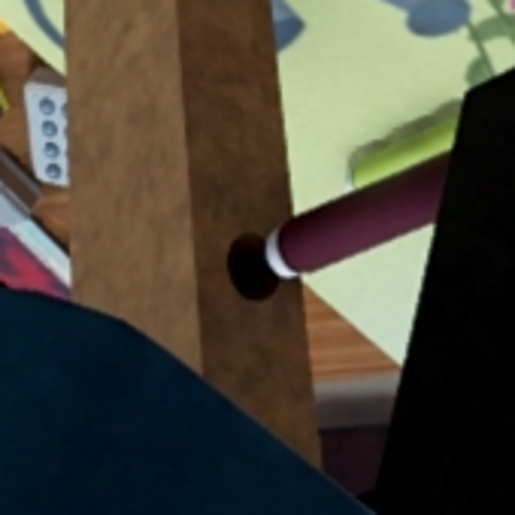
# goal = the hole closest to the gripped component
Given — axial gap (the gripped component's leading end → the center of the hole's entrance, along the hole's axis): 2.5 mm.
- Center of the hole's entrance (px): [254, 266]
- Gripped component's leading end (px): [275, 256]
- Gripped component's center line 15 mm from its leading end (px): [362, 219]
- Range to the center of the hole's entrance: 18.4 cm
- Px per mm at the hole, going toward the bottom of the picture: 7.6
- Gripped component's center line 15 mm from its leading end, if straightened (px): [357, 221]
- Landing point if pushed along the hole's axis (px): [262, 261]

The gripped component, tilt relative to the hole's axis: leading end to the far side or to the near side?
Near side

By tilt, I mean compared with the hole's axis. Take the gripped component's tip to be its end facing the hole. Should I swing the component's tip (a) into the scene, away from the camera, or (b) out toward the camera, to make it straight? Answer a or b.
a
